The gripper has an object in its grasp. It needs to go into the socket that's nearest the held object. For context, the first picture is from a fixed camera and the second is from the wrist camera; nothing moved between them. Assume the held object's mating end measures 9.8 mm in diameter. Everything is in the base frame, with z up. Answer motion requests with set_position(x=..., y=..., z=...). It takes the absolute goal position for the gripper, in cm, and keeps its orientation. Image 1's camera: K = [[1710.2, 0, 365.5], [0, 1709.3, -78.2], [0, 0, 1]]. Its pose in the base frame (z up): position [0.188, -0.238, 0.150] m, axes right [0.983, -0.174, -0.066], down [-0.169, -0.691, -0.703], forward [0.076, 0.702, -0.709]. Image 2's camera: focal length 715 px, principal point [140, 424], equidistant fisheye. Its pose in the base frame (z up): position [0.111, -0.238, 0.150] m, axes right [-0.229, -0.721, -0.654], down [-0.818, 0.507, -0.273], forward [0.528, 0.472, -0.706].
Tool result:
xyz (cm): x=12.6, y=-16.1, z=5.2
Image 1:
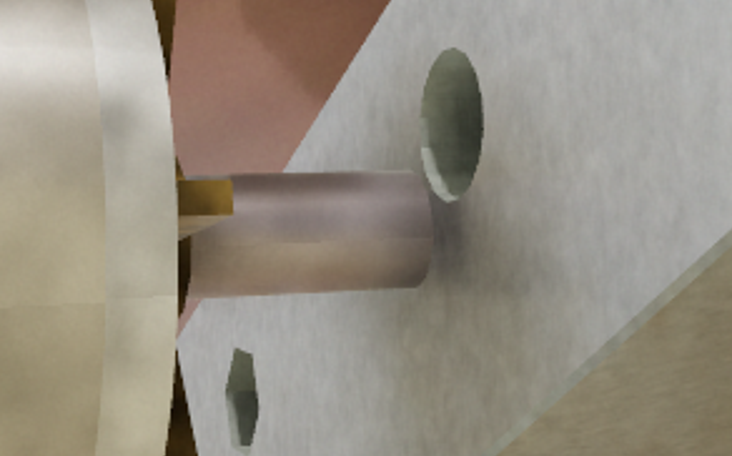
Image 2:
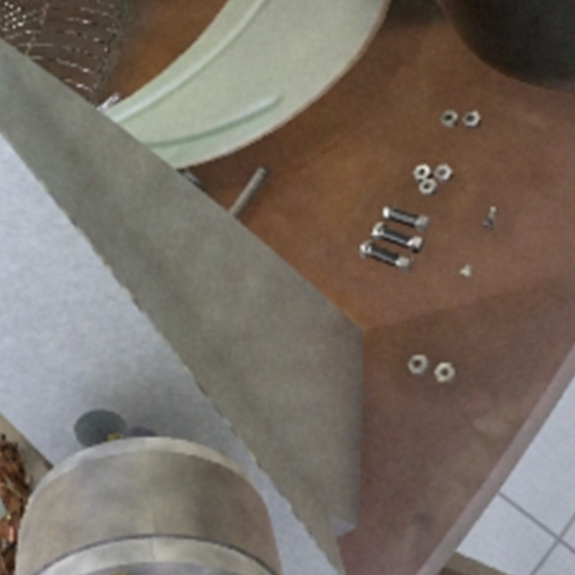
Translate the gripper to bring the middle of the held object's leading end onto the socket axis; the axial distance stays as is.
set_position(x=12.9, y=-15.6, z=5.9)
